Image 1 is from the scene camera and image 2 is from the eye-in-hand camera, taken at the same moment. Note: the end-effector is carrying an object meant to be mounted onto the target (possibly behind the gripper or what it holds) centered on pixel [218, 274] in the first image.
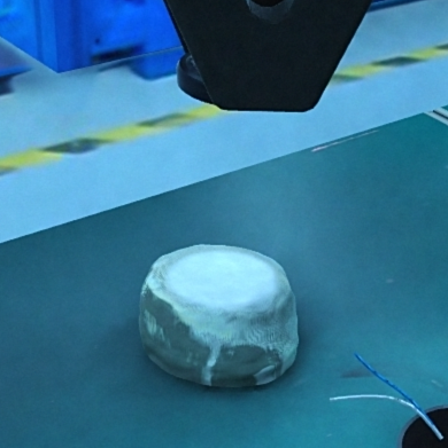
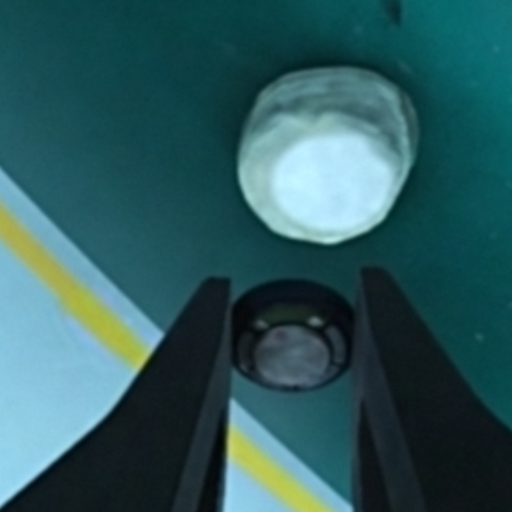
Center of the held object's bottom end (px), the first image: (231, 85)
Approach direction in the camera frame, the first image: [-0.11, 0.81, 0.57]
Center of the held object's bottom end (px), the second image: (292, 329)
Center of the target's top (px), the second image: (325, 188)
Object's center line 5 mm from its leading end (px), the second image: (291, 358)
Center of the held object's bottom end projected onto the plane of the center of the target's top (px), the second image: (293, 178)
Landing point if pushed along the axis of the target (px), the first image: (227, 259)
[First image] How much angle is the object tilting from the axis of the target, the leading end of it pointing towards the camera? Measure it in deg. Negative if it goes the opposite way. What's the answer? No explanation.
0.4
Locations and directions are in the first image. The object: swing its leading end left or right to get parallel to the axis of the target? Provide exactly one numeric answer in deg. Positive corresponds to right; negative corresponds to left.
3.1
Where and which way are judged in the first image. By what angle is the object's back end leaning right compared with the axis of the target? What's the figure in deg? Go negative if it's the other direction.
3.1
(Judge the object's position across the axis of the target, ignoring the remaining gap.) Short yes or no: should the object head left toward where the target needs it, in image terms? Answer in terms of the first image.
Yes
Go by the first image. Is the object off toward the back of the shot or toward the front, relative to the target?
Toward the back
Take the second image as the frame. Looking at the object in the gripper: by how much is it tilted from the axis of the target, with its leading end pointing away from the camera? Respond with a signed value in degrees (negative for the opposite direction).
3.1
